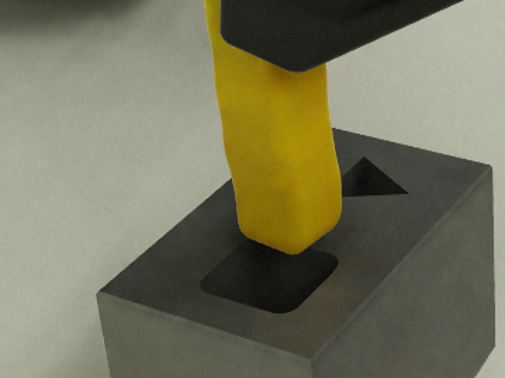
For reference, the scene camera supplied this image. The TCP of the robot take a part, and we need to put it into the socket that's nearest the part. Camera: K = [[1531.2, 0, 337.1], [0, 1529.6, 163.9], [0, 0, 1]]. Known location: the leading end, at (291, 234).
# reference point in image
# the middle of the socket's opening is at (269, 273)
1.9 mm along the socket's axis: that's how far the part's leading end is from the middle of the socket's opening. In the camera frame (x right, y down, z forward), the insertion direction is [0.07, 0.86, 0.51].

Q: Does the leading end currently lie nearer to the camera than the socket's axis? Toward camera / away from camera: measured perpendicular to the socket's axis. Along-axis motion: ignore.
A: no

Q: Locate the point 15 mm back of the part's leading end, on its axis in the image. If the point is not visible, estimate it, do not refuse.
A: (280, 144)

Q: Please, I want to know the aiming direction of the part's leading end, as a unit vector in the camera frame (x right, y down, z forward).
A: [0.08, 0.85, 0.52]

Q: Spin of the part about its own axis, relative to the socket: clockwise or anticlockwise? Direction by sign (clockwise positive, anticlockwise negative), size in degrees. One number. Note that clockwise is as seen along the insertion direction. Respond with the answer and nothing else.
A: 7

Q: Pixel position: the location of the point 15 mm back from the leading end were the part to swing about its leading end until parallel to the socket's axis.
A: (282, 144)

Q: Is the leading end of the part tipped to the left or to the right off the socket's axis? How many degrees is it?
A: 1° right

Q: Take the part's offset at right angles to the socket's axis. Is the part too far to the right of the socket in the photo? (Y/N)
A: Y

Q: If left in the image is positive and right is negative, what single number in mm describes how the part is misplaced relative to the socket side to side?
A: -3.6 mm

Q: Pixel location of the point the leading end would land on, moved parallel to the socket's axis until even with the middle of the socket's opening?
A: (292, 245)

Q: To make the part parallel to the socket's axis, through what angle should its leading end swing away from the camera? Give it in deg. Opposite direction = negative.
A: 0
